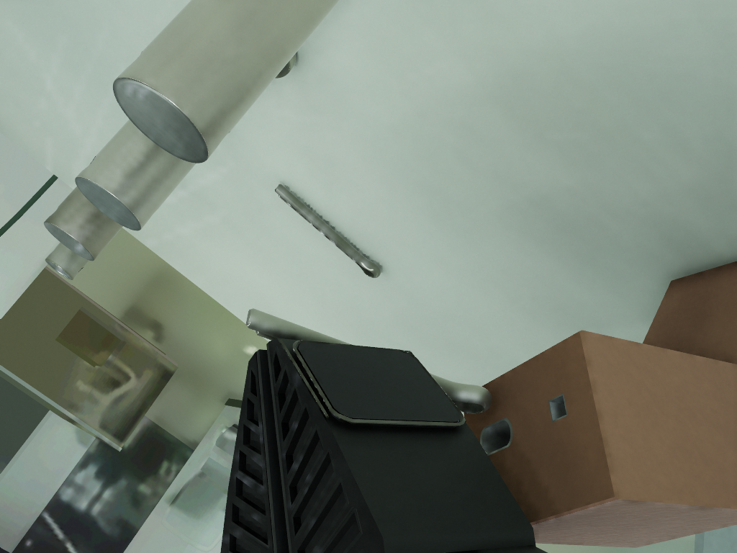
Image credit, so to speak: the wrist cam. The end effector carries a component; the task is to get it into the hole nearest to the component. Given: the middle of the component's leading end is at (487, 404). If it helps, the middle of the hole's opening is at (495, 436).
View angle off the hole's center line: 52 degrees
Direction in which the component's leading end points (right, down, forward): [0.85, 0.35, 0.40]
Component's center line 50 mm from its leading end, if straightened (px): (253, 370)
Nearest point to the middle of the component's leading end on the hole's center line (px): (487, 435)
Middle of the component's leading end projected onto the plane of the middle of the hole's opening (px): (495, 406)

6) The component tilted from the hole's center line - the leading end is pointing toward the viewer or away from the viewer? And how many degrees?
Toward, 1 degree

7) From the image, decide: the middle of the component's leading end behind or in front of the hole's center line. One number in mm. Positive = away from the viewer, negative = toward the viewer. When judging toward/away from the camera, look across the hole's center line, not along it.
1.2

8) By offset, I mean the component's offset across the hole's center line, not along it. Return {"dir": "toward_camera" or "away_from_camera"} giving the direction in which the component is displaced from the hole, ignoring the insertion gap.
{"dir": "away_from_camera"}
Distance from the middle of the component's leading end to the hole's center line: 6.2 mm
